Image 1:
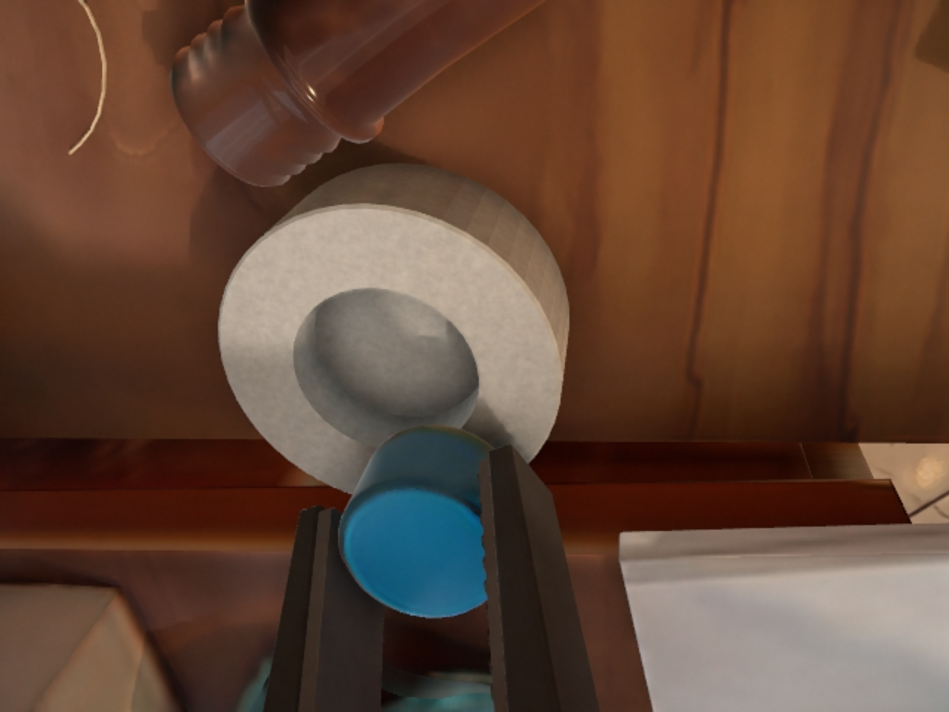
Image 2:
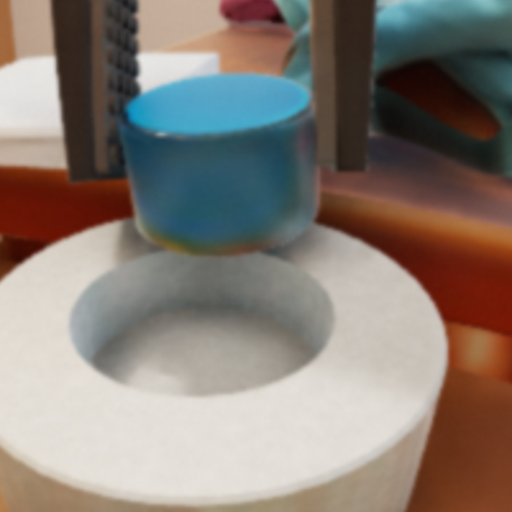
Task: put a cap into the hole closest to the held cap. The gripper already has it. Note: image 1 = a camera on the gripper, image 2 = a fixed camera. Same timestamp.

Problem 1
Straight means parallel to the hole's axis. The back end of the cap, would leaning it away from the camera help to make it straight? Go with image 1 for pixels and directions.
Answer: Yes

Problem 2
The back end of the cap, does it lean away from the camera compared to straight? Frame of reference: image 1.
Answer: No

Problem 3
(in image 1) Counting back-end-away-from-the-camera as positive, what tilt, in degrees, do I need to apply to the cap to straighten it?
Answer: 6 degrees

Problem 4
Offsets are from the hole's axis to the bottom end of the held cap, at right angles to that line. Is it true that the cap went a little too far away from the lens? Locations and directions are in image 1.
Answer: Yes

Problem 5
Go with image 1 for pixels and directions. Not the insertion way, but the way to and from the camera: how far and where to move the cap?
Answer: 20 mm closer to the camera

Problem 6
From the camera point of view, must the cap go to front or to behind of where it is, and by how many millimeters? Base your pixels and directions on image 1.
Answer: To front, 20 mm

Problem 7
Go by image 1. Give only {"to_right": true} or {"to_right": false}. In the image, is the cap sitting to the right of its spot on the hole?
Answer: {"to_right": true}

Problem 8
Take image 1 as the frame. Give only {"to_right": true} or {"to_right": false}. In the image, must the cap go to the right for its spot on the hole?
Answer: {"to_right": false}

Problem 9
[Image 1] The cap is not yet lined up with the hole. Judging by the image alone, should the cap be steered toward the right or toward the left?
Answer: Toward the left
